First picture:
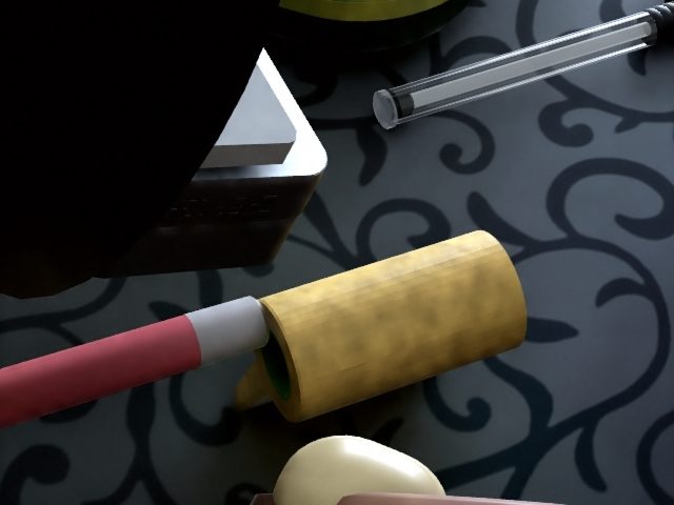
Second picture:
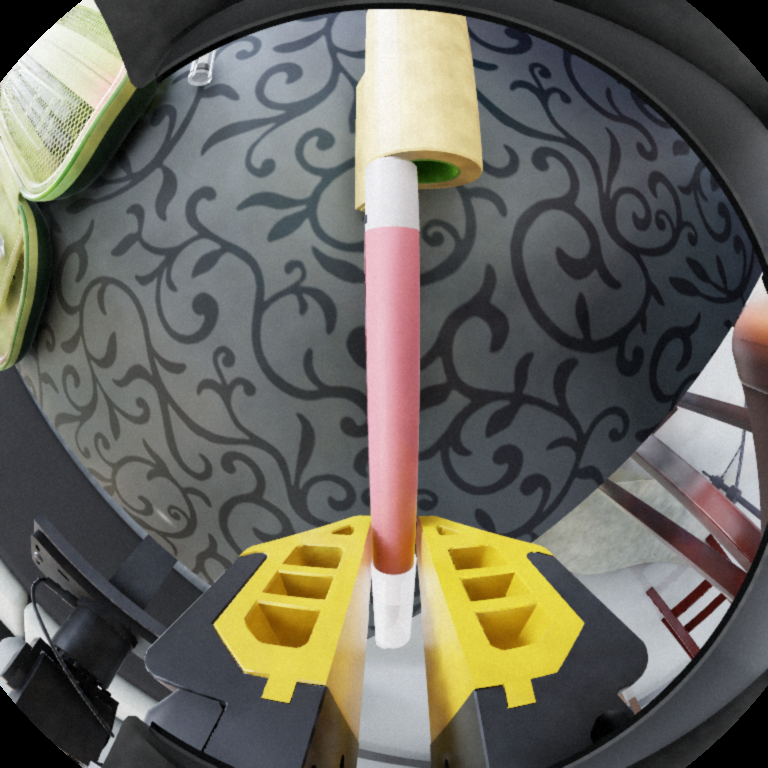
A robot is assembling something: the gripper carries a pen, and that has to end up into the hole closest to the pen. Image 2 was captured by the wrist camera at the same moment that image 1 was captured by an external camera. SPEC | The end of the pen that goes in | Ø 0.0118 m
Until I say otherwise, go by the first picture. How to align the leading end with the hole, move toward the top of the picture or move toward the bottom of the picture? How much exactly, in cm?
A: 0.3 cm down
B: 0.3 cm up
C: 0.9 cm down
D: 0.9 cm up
C
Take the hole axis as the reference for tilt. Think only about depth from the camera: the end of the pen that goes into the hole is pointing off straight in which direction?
Away from the camera
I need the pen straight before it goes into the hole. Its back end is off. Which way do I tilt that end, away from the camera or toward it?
Away from the camera.
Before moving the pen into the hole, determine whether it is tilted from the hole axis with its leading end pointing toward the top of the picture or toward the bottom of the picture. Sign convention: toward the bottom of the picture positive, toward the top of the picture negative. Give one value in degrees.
1
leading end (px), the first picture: [260, 319]
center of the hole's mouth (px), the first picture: [274, 361]
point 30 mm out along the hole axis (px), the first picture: [142, 405]
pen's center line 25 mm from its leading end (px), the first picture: [150, 353]
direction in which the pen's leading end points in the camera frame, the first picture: [0.90, -0.26, 0.35]
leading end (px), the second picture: [391, 164]
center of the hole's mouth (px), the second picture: [423, 172]
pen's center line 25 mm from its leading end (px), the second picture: [392, 273]
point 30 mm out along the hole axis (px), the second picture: [425, 295]
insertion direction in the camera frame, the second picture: [-0.01, -0.96, -0.27]
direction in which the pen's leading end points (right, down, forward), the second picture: [-0.01, -0.97, -0.24]
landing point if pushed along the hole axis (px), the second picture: [391, 163]
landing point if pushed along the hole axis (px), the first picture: [262, 319]
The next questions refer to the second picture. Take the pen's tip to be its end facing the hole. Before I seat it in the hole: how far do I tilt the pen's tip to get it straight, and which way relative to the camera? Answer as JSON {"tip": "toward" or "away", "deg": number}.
{"tip": "toward", "deg": 2}
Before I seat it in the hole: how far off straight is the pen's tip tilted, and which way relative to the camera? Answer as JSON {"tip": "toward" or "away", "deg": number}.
{"tip": "away", "deg": 2}
